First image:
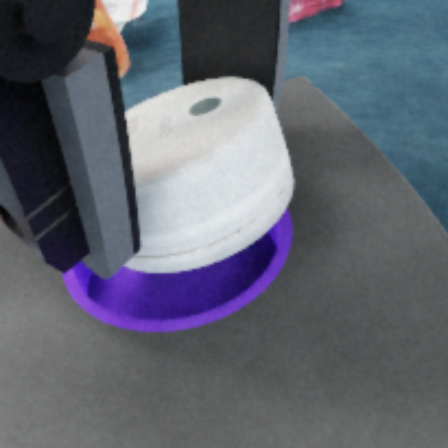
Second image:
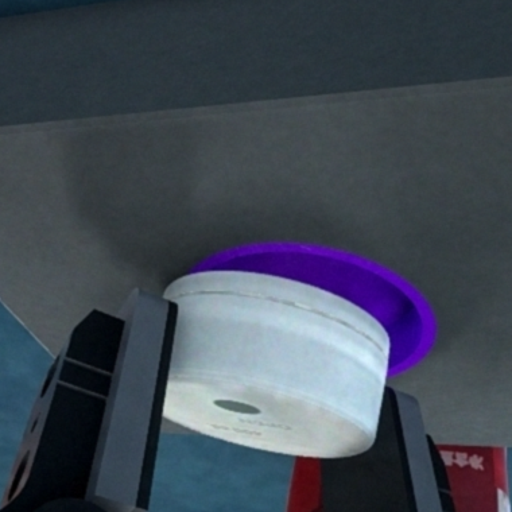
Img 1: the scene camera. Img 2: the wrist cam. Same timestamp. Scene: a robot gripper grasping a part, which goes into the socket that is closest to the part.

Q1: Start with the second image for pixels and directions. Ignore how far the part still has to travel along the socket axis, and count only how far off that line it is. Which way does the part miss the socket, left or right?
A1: left
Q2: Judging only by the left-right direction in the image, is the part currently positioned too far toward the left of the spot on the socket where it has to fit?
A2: Yes
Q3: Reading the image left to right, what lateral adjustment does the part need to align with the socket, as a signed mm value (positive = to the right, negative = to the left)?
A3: +5.1 mm
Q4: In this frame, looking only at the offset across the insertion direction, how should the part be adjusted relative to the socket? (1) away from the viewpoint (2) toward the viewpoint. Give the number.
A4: 1
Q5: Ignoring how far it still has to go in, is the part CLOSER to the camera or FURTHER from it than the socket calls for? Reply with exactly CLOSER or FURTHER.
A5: CLOSER
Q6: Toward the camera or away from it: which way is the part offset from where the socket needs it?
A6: Toward
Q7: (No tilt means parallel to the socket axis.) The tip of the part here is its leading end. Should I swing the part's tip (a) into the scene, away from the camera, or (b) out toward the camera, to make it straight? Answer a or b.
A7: a
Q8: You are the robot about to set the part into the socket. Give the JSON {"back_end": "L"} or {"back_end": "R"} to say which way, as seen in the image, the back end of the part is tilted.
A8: {"back_end": "L"}
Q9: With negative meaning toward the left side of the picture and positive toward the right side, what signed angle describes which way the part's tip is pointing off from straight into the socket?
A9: +3°
